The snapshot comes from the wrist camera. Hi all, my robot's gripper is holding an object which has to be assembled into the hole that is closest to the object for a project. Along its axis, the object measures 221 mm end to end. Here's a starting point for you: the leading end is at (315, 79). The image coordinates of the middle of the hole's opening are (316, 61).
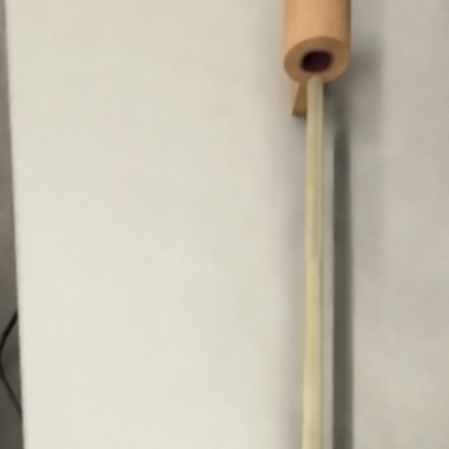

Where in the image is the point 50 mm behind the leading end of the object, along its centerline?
(314, 269)

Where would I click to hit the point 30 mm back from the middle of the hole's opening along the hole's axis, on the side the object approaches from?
(314, 180)

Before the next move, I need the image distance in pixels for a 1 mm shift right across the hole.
3.9

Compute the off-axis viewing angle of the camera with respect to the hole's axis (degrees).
55 deg

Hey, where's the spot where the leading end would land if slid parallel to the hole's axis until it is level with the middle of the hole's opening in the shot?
(315, 71)

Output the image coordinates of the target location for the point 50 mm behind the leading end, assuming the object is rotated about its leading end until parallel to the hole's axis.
(312, 272)

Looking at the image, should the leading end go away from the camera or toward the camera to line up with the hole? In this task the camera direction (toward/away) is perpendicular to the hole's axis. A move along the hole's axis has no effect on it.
toward

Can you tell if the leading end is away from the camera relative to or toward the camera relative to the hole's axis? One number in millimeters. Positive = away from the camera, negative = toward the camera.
3.4

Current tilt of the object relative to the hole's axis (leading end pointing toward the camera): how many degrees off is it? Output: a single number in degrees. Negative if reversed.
-2
